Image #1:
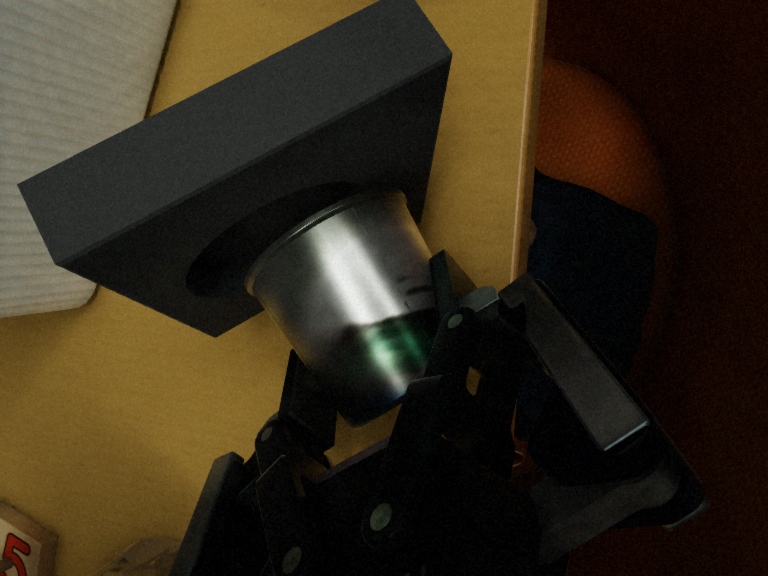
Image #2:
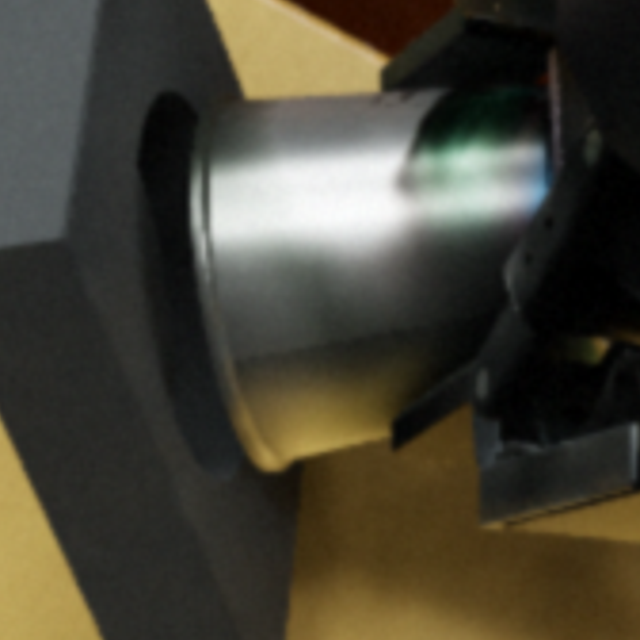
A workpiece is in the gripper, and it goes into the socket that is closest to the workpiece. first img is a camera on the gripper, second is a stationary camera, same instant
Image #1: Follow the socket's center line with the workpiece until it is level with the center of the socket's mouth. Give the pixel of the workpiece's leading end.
[323, 237]

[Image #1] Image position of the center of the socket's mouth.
[281, 244]

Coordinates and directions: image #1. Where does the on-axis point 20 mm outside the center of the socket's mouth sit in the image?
[309, 292]

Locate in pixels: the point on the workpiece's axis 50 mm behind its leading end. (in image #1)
[397, 358]

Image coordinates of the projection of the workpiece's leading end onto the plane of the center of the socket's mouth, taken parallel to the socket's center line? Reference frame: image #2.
[229, 285]

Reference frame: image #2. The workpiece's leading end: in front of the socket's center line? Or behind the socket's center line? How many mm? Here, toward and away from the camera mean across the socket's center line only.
behind, 21 mm

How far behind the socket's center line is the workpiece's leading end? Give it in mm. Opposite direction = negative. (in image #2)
+21

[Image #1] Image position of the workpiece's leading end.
[327, 243]

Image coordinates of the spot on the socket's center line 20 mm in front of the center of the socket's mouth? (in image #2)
[306, 268]

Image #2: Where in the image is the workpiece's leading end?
[245, 282]

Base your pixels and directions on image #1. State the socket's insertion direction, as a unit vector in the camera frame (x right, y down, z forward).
[-0.51, -0.84, 0.19]

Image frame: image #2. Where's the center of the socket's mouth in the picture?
[197, 285]

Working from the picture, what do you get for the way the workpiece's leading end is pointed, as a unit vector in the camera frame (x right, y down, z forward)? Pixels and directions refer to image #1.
[-0.52, -0.83, 0.18]

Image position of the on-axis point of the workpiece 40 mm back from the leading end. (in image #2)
[461, 250]

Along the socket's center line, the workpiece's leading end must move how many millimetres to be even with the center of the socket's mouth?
3 mm

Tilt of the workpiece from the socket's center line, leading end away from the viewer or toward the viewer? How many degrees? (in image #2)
toward, 1°
